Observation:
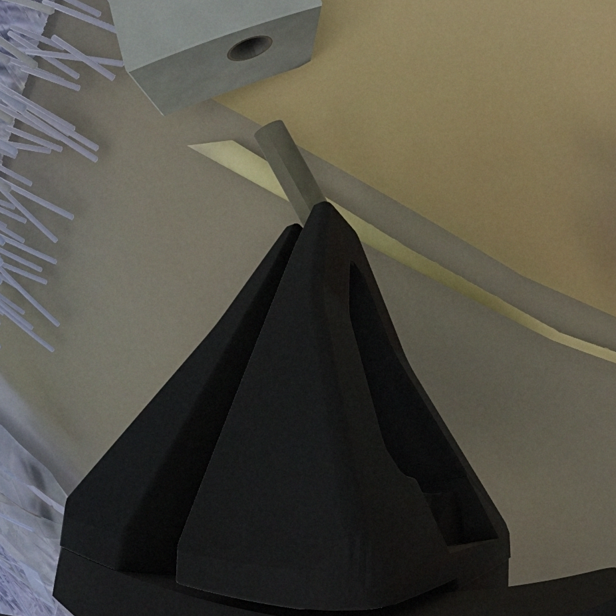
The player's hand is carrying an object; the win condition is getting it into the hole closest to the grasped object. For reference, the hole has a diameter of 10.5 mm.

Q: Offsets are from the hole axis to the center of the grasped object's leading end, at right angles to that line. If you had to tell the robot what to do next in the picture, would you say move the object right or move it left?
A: I'd say move it right.
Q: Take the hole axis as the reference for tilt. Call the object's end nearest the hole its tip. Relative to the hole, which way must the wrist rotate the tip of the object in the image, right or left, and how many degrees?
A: Right, 8 degrees
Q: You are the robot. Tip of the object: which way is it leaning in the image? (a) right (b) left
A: b
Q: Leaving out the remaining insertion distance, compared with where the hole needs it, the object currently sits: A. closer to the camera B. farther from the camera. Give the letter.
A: B
